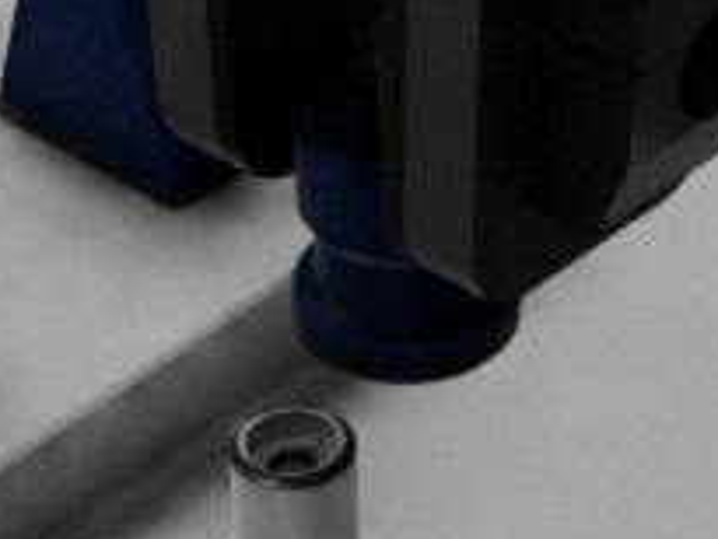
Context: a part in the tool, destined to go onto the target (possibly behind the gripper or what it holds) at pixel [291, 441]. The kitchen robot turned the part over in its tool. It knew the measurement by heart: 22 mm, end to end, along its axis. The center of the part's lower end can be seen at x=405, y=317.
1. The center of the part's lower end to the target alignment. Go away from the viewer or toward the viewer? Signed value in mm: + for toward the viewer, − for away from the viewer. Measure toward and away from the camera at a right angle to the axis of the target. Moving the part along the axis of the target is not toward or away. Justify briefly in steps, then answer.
Bottom at x=405, y=317, target at x=291, y=441
Gap along the axis ≈ 8.1 mm
Pushed straight on, it lands at x=407, y=416
Its miss has a component of 20.5 px away from the viewer
Scale that way ≈ 9.94 px/mm
Offset = 20.5 / 9.94 = 2.1 mm
Answer: 2.1
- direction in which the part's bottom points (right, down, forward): [0.03, 0.69, 0.72]
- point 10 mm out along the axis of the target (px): x=284, y=317
